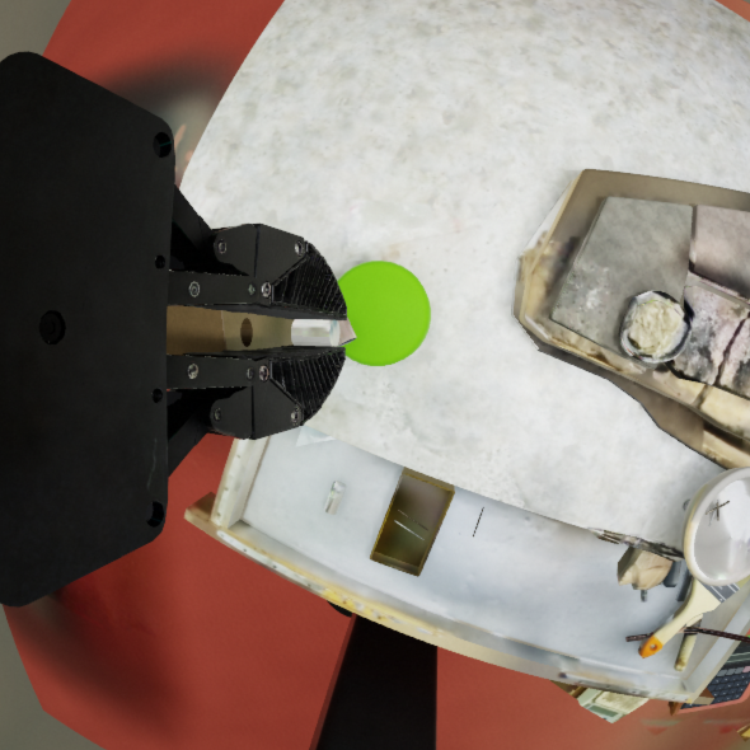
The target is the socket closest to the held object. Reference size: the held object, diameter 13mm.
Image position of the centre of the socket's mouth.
[246, 332]
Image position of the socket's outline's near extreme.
[240, 332]
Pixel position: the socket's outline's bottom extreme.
[247, 347]
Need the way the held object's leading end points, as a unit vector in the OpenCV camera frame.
[-1.00, -0.03, 0.07]
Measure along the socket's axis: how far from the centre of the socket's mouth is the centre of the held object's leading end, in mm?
26.4 mm
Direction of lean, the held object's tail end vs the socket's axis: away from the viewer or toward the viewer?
Toward
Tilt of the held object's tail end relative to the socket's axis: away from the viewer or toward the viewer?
Toward
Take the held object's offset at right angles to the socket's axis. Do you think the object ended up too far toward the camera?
Yes
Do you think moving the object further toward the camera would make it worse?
Yes
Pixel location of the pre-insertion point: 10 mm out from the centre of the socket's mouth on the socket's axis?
[265, 332]
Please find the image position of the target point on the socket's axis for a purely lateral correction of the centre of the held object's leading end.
[298, 331]
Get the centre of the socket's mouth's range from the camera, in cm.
21.7 cm
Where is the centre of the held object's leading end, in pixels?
[296, 332]
